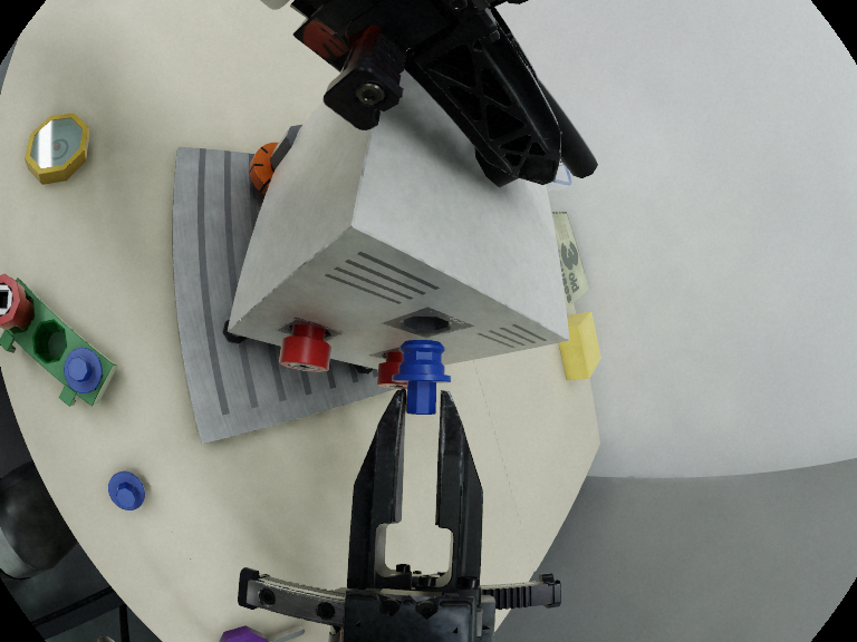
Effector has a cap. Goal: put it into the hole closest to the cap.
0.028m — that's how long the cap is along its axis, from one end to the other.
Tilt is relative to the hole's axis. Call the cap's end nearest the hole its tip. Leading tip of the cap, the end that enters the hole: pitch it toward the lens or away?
Away
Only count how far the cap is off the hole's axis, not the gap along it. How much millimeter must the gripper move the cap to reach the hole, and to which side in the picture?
1 mm to the right
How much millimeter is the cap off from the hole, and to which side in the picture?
1 mm to the left
